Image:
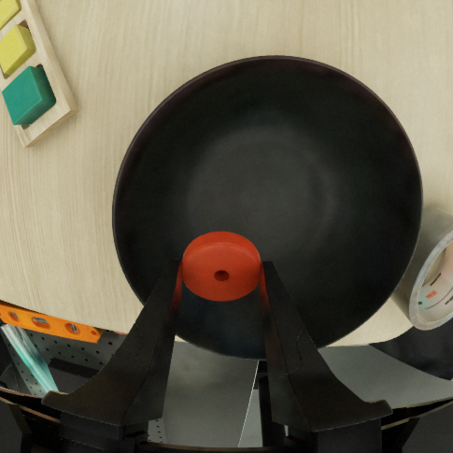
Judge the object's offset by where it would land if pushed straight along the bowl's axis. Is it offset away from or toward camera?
Away
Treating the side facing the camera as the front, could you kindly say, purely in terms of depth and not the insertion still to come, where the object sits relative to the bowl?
Behind it
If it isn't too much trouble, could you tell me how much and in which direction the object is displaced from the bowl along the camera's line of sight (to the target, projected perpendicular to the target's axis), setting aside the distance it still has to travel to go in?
3.0 mm away from the camera
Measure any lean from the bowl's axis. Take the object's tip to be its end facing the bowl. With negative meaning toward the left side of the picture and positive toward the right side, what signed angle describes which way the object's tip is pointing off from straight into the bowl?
+3.6°
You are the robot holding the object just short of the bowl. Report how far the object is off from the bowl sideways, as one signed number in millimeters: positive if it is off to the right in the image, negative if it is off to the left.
-31.6 mm
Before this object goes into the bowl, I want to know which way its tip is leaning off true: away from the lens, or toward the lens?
Toward the lens
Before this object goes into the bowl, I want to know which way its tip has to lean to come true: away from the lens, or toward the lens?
Away from the lens
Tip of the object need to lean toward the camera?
No
